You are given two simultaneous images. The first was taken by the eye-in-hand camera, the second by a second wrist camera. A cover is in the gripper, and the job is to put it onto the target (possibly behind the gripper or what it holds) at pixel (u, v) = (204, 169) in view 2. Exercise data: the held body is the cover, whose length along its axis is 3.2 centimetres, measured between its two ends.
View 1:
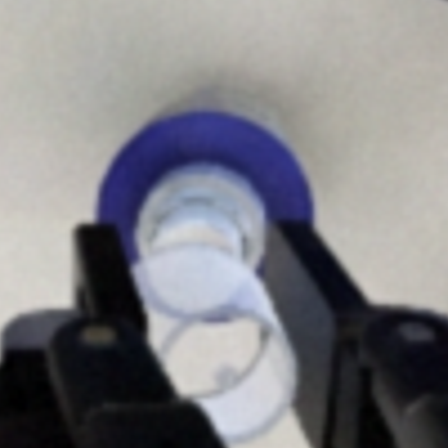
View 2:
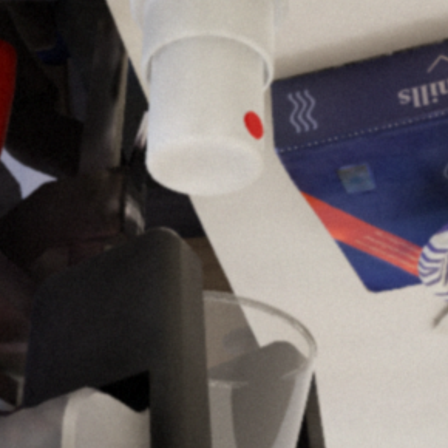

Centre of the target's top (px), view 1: [194, 267]
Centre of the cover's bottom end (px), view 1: [189, 321]
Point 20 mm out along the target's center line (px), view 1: [189, 293]
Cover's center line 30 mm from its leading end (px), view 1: [223, 373]
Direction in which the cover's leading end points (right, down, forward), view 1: [0.02, -0.10, 0.99]
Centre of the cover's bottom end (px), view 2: [218, 340]
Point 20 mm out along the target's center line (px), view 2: [203, 294]
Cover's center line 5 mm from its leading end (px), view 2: [213, 374]
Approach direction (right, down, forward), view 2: [-0.02, -0.80, 0.60]
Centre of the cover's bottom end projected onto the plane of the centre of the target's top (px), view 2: [218, 163]
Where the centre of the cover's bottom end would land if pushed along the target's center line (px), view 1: [195, 282]

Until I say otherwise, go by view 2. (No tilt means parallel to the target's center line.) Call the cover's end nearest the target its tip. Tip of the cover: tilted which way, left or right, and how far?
8° to the right

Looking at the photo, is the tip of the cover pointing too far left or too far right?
It's pointing too far right.

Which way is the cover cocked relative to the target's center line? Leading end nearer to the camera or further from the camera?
Further

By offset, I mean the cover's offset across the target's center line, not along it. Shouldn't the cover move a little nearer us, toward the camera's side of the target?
No

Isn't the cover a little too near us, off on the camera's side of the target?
Yes

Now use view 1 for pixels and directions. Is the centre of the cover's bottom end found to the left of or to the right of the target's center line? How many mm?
Right, 0.4 mm
